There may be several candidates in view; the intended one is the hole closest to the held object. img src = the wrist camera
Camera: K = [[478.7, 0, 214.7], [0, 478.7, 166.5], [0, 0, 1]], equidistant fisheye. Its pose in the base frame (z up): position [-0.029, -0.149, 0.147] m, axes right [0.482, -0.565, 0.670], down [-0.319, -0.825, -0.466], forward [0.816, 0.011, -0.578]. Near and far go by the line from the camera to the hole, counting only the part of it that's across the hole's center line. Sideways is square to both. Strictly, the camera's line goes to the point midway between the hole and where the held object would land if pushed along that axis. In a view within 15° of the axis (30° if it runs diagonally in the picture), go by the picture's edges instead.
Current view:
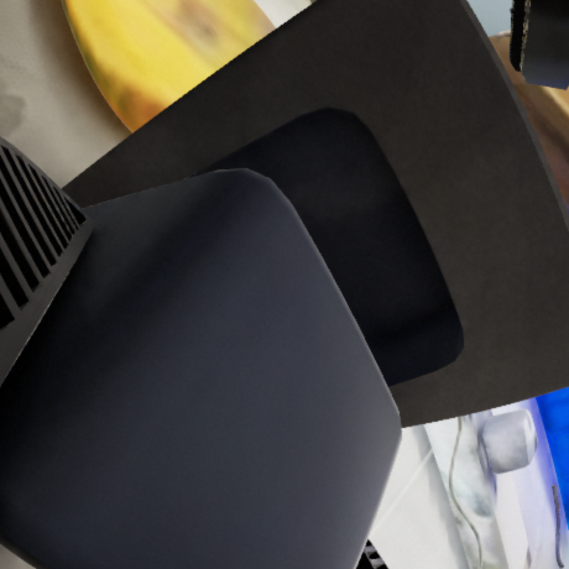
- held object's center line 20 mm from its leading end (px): (170, 417)
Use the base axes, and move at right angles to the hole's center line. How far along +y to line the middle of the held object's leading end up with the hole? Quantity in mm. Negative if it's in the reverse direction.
-5.4
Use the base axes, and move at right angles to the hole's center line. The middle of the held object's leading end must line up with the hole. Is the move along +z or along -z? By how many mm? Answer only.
2.4 mm +z
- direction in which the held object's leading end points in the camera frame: [0.51, -0.53, 0.68]
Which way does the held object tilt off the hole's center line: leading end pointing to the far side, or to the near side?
near side
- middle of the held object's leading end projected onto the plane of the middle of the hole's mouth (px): (279, 270)
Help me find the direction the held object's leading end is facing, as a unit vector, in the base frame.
[0.97, 0.16, 0.19]
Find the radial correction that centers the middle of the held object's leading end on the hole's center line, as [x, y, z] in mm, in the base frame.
[0.0, -5.4, 2.4]
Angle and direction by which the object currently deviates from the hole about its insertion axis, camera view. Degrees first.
7° clockwise
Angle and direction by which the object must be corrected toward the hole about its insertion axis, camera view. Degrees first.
7° counterclockwise
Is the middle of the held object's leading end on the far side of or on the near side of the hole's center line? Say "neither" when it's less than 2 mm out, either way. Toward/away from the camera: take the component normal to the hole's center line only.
neither
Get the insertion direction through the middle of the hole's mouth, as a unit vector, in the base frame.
[1.00, 0.00, 0.00]
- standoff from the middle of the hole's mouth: 21.6 mm
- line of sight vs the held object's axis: 61°
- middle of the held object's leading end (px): (233, 329)
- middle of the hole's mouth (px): (301, 286)
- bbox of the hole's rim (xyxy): [148, 109, 463, 408]
